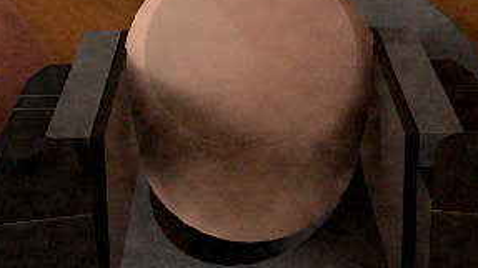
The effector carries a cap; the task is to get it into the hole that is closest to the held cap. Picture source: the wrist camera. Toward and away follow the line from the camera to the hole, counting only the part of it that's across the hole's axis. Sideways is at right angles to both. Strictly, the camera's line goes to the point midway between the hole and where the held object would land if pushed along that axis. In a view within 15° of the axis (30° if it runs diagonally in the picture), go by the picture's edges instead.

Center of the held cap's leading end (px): (248,131)
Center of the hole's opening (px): (249,161)
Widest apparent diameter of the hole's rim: 221 px
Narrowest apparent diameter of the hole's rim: 179 px
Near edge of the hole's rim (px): (302,241)
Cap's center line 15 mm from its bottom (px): (249,89)
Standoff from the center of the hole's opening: 8.3 mm
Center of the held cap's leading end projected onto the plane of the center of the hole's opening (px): (266,159)
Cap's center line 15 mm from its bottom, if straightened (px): (212,76)
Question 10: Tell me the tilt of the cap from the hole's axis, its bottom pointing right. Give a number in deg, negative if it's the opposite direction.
-13
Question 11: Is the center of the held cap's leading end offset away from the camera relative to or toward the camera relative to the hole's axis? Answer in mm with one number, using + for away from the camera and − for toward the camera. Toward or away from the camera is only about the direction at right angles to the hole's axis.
-1.6
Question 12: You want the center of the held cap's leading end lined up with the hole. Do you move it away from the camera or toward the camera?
Away
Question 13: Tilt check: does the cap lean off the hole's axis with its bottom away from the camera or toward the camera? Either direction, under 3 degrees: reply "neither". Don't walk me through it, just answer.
Away
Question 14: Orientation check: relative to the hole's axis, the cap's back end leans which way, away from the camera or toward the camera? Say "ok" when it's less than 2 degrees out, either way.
Toward
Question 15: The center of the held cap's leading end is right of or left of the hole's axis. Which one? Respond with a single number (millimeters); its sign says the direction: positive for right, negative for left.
2.5
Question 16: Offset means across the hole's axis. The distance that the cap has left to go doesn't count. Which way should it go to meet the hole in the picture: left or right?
Left
